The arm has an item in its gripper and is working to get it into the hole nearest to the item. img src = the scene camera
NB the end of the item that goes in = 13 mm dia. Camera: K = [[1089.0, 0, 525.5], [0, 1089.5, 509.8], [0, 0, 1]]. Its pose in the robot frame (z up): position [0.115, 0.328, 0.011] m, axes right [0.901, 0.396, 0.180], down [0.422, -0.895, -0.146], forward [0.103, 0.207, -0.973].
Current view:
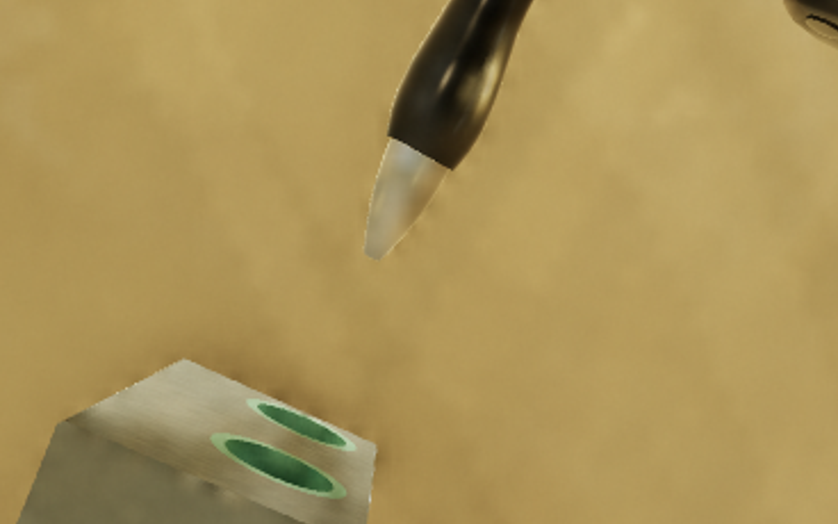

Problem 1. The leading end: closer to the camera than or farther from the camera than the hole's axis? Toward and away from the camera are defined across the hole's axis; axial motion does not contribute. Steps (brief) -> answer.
Leading end at (370, 259), hole at (279, 465)
Gap along the axis ≈ 33.1 mm
Pushed straight in, it lands at (282, 456)
Its miss has a component of 9.1 px farther from the camera
Scale that way ≈ 1.41 px/mm
Offset = 9.1 / 1.41 = 6.5 mm
Final answer: farther

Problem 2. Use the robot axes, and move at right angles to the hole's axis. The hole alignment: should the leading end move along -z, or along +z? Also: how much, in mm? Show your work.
Move right ≈ 0.1 mm, along [0.99, 0.04, -0.11]
Move farther from the camera ≈ -6.5 mm, along [-0.12, 0.36, -0.92]
z: 0.1 × -0.11 + -6.5 × -0.92 = 6.0 mm
Final answer: 6.0 mm +z

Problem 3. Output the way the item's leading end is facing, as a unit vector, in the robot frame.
[-0.02, -0.91, -0.41]

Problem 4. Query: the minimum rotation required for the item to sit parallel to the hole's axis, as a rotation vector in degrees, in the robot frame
[-3, -1, 1]

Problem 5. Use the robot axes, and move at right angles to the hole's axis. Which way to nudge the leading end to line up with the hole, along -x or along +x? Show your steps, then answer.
Move right ≈ 0.1 mm, along [0.99, 0.04, -0.11]
Move farther from the camera ≈ -6.5 mm, along [-0.12, 0.36, -0.92]
x: 0.1 × 0.99 + -6.5 × -0.12 = 0.9 mm
Final answer: +x

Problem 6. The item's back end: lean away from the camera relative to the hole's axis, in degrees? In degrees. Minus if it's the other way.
-3
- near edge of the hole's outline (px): (274, 477)
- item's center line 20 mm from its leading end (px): (429, 134)
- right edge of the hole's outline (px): (333, 488)
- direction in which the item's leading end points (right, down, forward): [-0.46, 0.87, 0.20]
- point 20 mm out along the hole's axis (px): (334, 343)
